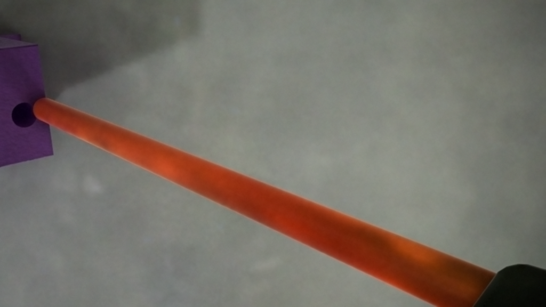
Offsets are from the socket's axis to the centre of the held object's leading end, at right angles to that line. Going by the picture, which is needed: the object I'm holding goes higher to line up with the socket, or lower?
lower
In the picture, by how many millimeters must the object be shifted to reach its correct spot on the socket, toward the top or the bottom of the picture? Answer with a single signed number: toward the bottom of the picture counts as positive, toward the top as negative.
+4.6 mm
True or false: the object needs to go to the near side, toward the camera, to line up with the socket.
True
